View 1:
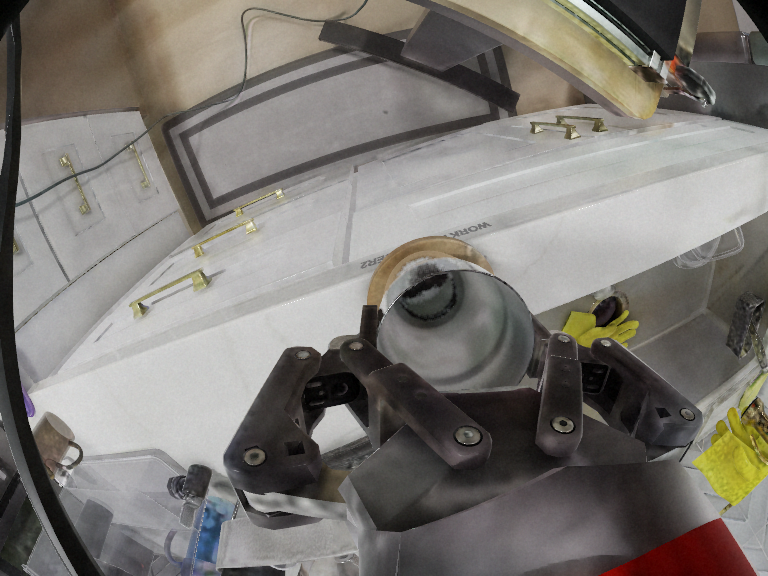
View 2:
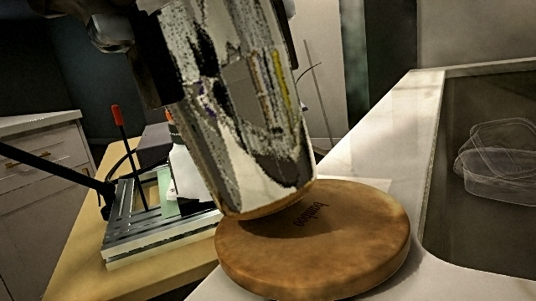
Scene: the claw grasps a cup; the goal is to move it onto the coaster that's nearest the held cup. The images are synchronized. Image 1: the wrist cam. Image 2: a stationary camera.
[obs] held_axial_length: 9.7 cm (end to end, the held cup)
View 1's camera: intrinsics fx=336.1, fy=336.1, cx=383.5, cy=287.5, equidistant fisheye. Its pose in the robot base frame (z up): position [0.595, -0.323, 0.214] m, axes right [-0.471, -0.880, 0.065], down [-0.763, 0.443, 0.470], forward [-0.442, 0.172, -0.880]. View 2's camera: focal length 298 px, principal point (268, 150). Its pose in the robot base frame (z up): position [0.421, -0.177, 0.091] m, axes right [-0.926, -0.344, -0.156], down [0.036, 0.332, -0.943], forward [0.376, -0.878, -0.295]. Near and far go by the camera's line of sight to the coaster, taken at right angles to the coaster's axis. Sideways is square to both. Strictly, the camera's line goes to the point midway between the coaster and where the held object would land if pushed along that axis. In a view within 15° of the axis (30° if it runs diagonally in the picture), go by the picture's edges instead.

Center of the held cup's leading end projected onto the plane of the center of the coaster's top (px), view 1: (424, 284)
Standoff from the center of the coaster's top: 8.3 mm
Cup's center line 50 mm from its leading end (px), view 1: (439, 312)
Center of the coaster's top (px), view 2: (306, 215)

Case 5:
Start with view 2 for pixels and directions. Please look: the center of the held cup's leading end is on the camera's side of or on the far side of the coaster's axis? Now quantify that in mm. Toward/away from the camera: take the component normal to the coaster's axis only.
Far side, 6.5 mm

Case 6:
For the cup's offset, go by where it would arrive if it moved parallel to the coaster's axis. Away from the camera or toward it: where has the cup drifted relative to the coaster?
Away from it
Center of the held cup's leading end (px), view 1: (426, 290)

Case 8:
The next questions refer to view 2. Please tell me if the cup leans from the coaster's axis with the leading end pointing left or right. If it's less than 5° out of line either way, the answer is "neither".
Right

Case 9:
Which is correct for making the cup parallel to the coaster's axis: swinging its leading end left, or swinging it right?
Left
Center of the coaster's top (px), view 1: (434, 303)

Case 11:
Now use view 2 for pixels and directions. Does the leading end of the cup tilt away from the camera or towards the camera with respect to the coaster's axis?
Towards
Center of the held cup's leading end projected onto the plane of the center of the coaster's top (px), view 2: (274, 214)
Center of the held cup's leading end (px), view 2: (272, 200)

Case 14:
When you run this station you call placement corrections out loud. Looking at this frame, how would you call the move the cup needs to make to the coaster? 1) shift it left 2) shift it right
2

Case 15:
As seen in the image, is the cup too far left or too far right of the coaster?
Too far left
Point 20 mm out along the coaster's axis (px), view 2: (301, 180)
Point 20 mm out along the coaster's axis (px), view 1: (440, 318)

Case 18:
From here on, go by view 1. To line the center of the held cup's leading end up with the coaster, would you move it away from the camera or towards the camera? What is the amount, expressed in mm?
Away, 17.8 mm

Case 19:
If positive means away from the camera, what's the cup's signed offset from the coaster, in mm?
-17.8 mm
